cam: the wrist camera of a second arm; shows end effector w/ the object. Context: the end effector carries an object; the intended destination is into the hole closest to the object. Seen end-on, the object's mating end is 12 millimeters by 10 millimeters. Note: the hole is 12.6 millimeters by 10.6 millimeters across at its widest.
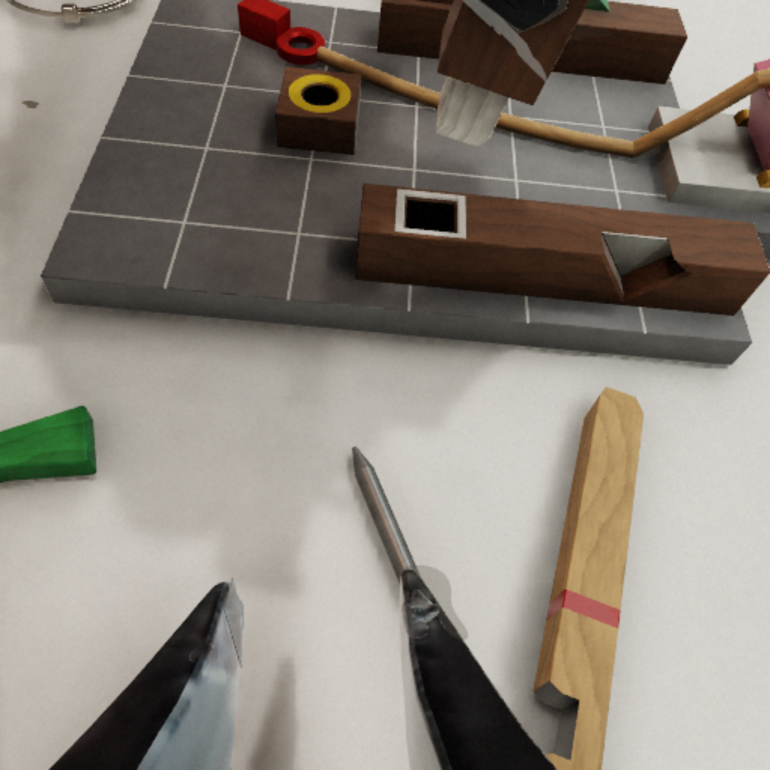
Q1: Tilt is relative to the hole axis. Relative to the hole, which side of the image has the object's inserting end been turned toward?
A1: Left
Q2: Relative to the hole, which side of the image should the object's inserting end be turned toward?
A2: Right
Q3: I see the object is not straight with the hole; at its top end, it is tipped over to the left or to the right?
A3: It is tipped to the right.
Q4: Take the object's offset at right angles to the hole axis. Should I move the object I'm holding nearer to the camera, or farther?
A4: I should move it farther.
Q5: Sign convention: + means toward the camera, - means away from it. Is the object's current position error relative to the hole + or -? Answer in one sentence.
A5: The error is +.
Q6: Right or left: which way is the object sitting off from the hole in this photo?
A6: right
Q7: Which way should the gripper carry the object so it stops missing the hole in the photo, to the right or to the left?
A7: It should carry it to the left.
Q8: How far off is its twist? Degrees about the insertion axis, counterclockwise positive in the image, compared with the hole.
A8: -5
